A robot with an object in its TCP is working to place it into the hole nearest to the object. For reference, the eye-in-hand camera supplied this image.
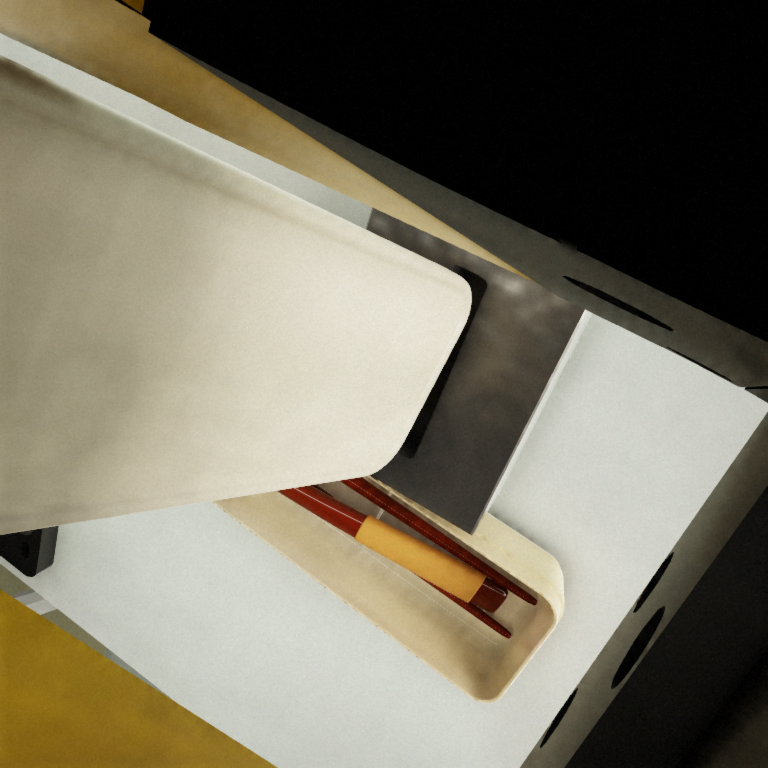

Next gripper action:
Swing the object's back end 7° right and 17° down in the image, pivoting on its leading end. Shift the object 2 mm left. Then push it straight in.
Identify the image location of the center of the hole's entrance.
(432, 368)
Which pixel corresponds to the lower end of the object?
(424, 379)
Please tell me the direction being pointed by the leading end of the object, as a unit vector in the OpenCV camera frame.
[0.52, 0.04, 0.85]
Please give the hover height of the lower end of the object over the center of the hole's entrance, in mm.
10 mm
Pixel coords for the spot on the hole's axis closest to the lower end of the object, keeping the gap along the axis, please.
(418, 377)
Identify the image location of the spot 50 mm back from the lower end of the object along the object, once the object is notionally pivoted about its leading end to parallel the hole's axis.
(326, 447)
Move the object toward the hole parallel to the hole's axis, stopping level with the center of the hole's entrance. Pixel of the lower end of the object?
(438, 370)
